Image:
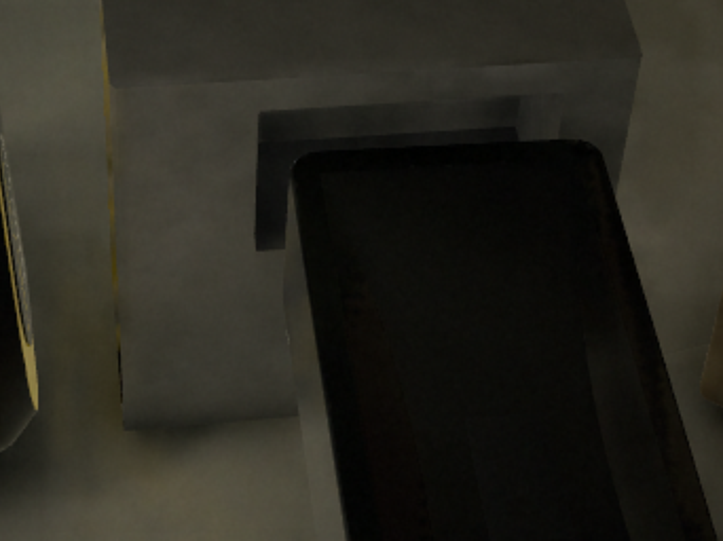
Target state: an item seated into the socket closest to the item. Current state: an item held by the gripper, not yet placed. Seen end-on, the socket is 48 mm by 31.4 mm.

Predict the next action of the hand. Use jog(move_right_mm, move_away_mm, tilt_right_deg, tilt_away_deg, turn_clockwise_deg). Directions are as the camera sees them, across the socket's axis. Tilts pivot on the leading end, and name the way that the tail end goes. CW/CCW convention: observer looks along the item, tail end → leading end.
jog(-3.0, 4.4, 0, 1, -1)
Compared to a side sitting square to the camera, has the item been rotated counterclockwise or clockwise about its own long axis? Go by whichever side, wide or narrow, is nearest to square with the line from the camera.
clockwise
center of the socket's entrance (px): (406, 173)
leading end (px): (435, 214)
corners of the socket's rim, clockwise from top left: (257, 111), (565, 92), (544, 230), (254, 251)
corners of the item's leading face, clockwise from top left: (293, 149), (590, 134), (566, 274), (286, 291)
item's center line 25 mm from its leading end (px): (462, 337)
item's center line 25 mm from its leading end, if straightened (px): (463, 339)
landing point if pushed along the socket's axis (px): (421, 150)
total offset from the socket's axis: 5.3 mm
